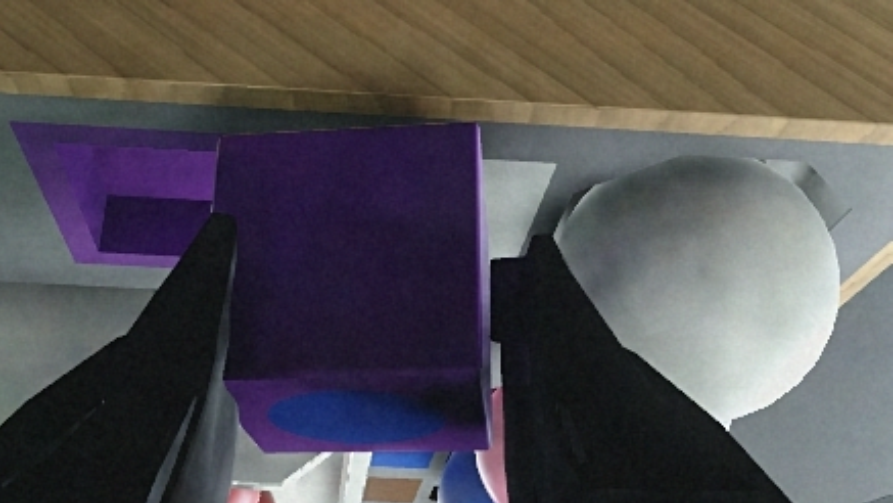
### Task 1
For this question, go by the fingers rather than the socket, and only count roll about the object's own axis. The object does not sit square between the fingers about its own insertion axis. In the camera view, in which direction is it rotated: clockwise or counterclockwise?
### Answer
Counterclockwise
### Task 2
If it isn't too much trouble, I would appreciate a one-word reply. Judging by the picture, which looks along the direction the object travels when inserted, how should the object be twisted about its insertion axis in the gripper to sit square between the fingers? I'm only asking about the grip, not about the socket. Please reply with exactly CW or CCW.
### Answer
CW
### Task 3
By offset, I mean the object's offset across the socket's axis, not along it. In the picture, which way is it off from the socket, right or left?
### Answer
right
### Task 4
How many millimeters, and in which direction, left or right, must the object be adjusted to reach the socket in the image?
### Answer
17.2 mm, left
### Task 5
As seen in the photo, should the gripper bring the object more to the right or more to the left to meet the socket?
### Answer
It should bring it more to the left.
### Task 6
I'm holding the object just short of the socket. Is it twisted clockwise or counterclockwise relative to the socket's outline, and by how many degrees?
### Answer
Counterclockwise, 12 degrees.
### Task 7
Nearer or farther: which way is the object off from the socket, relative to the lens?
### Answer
Nearer
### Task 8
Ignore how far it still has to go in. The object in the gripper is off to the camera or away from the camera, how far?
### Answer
To the camera, 20.4 mm.
